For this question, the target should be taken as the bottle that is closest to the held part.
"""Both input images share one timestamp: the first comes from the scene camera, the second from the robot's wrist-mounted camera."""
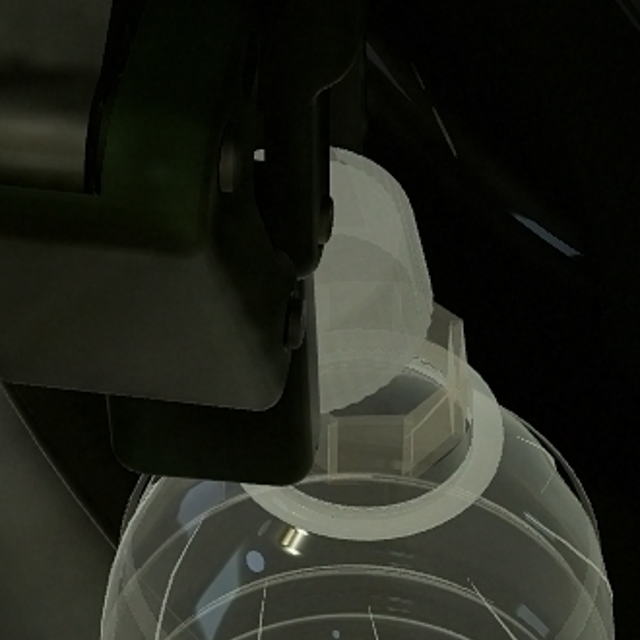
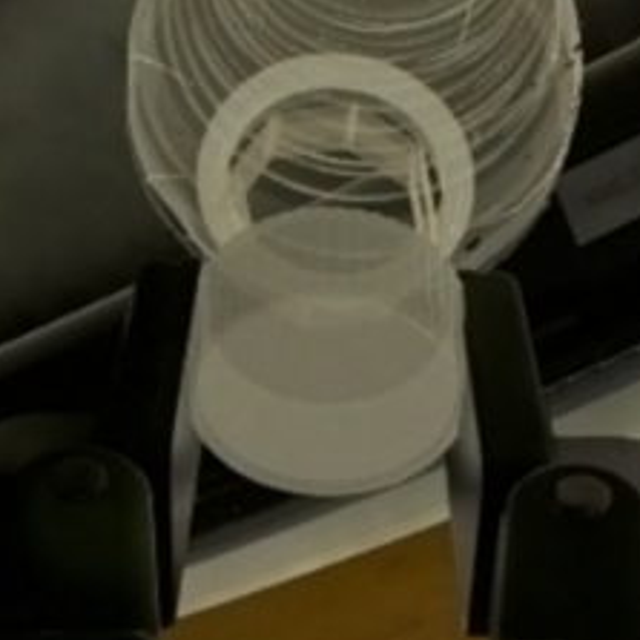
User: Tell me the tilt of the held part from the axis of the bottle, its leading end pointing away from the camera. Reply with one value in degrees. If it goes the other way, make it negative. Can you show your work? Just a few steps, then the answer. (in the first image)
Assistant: If it were straight, the held part would be seen about 45° from end-on
It's seen about 43° from end-on
Its tail end leans 45 - 43 = 2° toward the camera, so its leading end points away from the camera
=> 2
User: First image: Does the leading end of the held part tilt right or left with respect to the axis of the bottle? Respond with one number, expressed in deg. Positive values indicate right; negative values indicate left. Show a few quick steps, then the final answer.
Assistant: Leading end at (303, 317)
10 mm back along its center line: (287, 256)
If it were straight, that would be at (303, 252)
The difference has a component of 16.5 px left
At about 9.27 px/mm, that's 16.5 / 9.27 = 1.8 mm
Its tail end leans asin(1.8 / 10) = 10° that way, so its leading end points right
=> 10
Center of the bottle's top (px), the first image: (366, 351)
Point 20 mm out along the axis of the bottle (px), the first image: (370, 221)
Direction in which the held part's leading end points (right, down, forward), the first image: [0.15, 0.64, 0.75]
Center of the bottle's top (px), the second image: (324, 236)
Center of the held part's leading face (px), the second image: (328, 316)
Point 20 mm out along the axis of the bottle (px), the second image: (308, 330)
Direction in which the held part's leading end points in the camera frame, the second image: [0.01, -0.43, 0.90]
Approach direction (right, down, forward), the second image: [0.08, -0.27, 0.96]
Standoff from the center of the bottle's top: 5.0 mm
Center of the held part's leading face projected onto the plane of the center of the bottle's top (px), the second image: (332, 293)
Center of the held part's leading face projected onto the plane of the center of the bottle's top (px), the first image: (303, 349)
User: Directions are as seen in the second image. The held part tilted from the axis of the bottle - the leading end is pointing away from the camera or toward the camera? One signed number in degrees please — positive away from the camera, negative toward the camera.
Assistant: -9
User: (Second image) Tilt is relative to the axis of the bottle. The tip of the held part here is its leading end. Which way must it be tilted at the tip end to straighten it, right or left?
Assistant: right
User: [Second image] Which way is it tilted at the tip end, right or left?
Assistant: left
